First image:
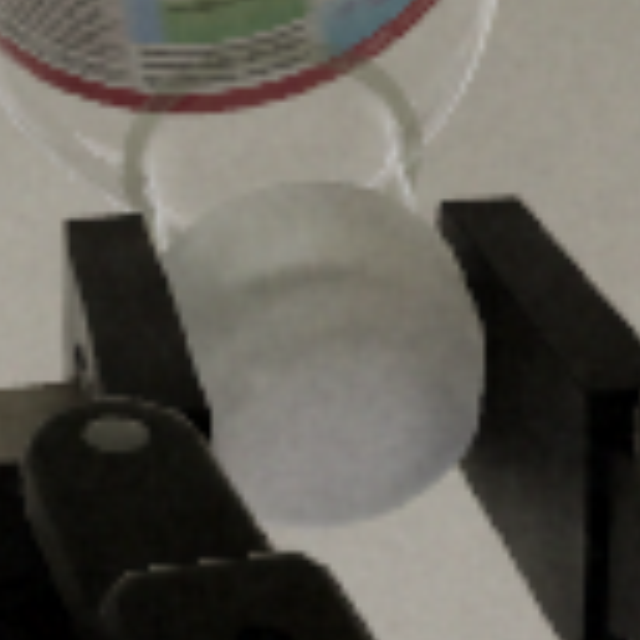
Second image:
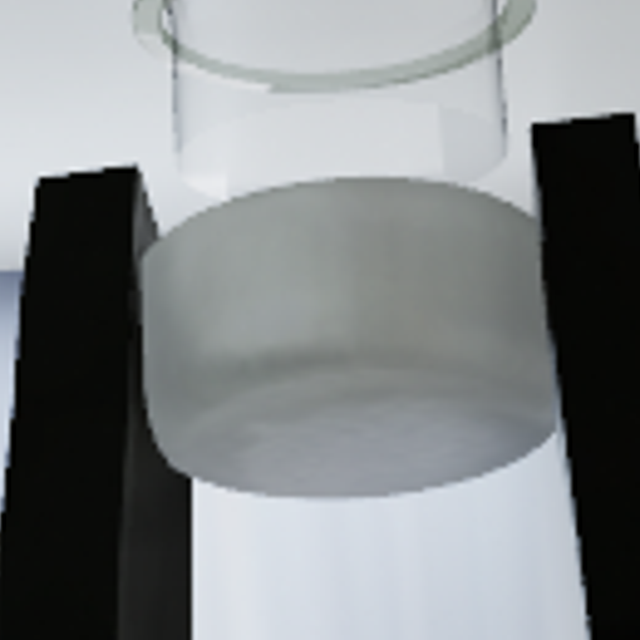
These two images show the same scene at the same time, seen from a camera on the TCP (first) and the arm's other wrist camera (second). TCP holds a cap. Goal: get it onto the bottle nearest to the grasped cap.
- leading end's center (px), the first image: [296, 318]
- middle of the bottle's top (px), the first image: [289, 241]
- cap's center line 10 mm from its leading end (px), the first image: [322, 395]
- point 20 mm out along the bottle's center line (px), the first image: [331, 417]
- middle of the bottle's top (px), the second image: [342, 159]
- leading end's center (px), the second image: [346, 270]
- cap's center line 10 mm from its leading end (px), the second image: [356, 412]
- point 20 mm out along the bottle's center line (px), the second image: [359, 456]
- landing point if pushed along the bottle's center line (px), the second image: [340, 170]
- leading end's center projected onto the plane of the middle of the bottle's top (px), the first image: [283, 259]
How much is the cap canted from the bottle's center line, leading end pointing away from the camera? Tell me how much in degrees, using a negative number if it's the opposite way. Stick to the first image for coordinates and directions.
7.7
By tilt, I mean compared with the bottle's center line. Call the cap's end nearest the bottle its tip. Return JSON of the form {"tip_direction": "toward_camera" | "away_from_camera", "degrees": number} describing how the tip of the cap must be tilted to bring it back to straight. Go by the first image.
{"tip_direction": "toward_camera", "degrees": 7.7}
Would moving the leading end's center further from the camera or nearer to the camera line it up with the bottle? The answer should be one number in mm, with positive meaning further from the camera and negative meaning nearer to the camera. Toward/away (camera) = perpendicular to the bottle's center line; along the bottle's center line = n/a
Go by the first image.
-2.0
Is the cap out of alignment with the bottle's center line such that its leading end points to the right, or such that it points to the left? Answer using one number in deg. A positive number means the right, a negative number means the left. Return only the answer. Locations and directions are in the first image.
-3.3
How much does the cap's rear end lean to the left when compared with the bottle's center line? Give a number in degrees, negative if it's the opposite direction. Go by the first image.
-3.3
